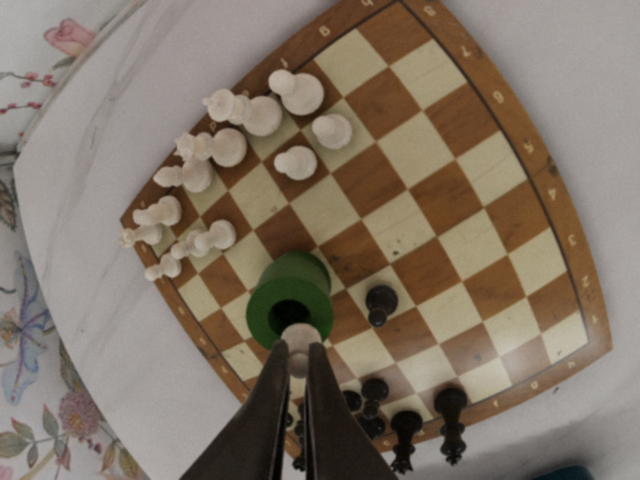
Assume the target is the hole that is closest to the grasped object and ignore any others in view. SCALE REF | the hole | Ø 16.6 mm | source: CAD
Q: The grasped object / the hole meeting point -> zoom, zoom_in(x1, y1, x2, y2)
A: zoom_in(210, 240, 360, 390)
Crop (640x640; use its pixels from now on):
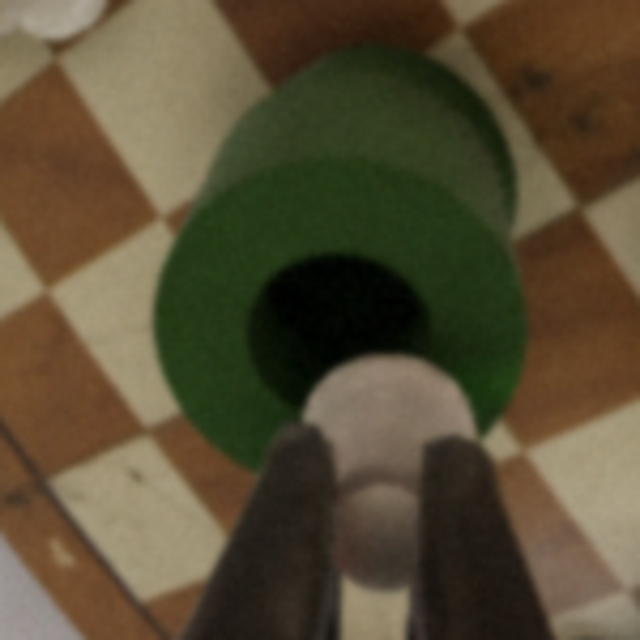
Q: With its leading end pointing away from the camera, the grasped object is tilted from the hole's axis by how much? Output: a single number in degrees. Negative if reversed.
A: 4
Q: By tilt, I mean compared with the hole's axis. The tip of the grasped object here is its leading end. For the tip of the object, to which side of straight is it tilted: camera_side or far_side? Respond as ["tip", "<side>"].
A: ["tip", "far_side"]
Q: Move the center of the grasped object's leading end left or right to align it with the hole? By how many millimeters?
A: Left, 5.0 mm
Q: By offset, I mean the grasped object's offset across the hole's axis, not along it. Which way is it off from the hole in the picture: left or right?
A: Right
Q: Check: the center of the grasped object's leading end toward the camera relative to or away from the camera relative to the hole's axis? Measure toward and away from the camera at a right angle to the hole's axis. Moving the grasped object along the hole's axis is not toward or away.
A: Away
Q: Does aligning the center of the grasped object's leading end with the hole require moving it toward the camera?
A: Yes
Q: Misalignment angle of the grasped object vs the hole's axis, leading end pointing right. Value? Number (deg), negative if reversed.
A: 1
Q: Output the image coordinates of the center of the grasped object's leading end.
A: (388, 430)
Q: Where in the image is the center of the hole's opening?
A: (338, 339)
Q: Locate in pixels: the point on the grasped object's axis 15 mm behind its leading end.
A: (384, 510)
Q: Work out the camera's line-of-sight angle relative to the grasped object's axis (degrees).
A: 26 deg
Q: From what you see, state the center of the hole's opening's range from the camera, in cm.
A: 11.7 cm
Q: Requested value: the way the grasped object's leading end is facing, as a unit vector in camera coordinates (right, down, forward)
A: [-0.04, -0.12, 0.99]
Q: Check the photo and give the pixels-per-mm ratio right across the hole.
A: 11.2
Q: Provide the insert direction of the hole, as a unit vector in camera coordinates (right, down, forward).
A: [-0.04, -0.18, 0.98]
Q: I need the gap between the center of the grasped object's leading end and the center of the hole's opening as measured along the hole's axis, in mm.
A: 1.0 mm
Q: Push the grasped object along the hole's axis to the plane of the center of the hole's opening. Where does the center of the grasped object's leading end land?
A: (388, 425)
